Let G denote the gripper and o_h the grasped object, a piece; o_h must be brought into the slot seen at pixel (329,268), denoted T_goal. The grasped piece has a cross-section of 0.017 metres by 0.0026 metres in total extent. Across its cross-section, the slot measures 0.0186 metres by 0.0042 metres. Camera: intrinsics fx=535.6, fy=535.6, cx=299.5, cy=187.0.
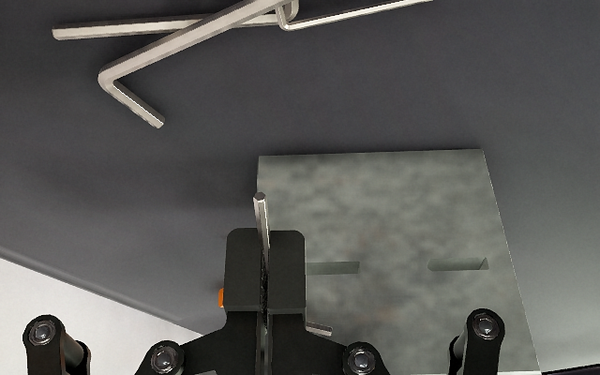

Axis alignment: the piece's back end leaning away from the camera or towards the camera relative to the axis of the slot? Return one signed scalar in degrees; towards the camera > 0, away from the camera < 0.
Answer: -5
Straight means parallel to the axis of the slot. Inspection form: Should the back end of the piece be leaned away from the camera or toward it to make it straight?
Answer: The back end should be leaned 5° toward the camera.
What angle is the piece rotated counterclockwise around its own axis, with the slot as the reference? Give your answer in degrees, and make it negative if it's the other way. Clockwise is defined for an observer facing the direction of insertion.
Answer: -16
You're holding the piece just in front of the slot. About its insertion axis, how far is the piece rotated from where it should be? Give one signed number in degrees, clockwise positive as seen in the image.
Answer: +16°
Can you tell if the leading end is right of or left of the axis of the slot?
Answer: Left
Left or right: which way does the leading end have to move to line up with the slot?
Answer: Right
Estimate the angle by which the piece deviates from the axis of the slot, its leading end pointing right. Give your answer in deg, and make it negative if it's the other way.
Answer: 0
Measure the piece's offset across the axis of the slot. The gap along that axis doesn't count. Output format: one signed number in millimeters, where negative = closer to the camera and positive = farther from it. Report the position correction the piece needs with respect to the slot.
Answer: 21.8
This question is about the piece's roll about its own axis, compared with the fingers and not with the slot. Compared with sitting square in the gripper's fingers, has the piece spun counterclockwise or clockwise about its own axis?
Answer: Clockwise
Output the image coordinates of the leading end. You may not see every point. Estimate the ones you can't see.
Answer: [301, 326]
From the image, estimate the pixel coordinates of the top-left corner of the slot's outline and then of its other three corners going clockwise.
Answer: [299, 262], [359, 261], [360, 273], [299, 275]
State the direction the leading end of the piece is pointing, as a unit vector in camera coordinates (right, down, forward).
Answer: [0.01, 0.62, 0.79]
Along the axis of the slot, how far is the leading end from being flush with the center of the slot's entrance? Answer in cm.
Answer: 1.02 cm
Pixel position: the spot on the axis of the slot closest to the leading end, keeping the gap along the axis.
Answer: [330, 253]
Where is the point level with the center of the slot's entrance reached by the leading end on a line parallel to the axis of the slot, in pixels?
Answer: [302, 338]
